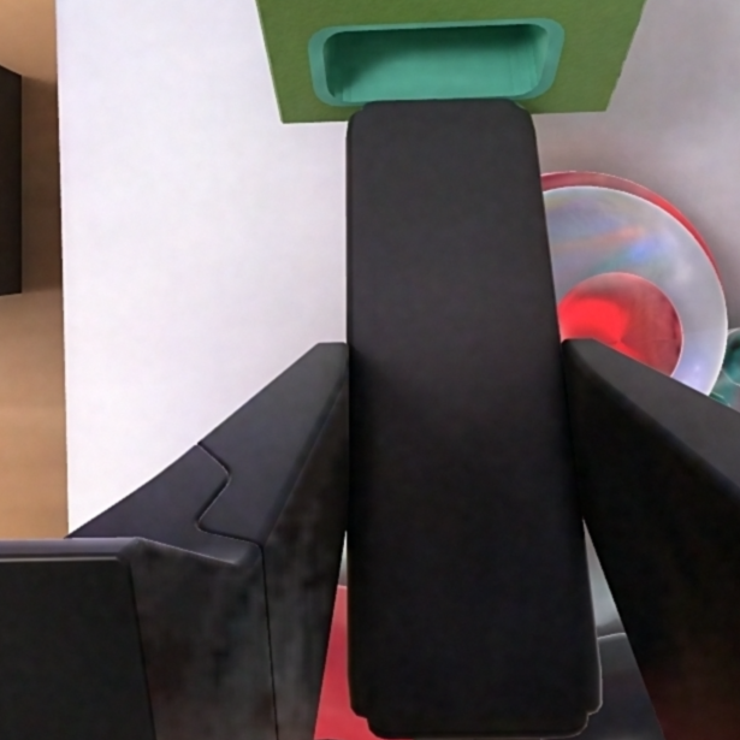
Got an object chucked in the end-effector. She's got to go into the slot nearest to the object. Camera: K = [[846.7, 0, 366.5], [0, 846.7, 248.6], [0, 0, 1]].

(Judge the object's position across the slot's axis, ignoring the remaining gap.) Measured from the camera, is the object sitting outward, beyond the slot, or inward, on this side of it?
Outward
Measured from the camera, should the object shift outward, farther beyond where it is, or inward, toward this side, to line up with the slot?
Inward
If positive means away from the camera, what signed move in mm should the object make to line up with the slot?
-10 mm
